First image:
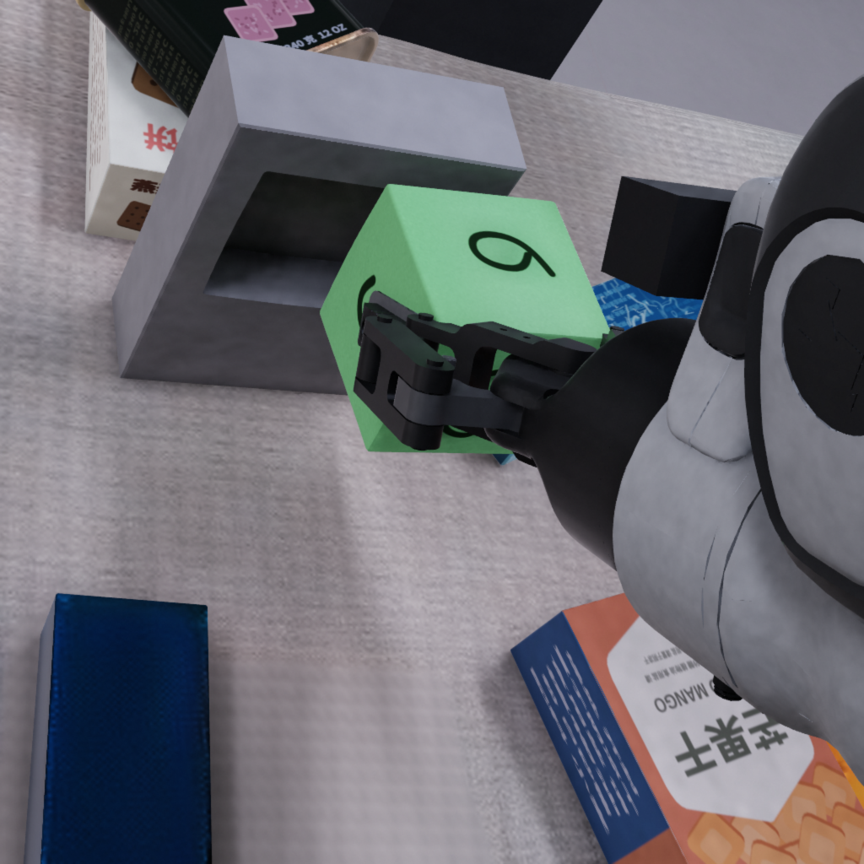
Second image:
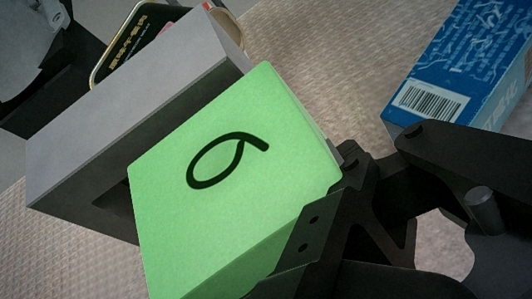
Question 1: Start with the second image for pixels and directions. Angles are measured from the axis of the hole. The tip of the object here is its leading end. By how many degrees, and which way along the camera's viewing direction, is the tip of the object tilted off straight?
7° away from the camera

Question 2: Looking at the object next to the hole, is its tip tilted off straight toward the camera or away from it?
Its tip is tilted off away from the camera.

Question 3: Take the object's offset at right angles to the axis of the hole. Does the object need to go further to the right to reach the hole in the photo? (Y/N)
N

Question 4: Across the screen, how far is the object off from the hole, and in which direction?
24 mm to the right

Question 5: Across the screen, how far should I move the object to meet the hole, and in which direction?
24 mm to the left

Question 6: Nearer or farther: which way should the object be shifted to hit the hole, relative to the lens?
Farther

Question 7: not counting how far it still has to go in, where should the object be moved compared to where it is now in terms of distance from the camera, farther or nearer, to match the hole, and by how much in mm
farther, 31 mm

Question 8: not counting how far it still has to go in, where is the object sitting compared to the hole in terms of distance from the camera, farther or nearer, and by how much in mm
nearer, 31 mm
